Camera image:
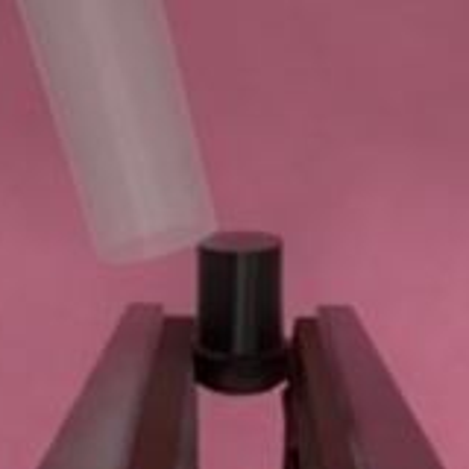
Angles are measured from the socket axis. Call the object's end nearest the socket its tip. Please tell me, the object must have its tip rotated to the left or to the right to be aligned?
To the left.
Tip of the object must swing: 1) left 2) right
1
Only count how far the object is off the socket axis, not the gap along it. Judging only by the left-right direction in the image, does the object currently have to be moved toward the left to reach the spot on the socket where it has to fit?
Yes
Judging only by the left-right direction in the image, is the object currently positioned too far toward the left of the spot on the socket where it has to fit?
No
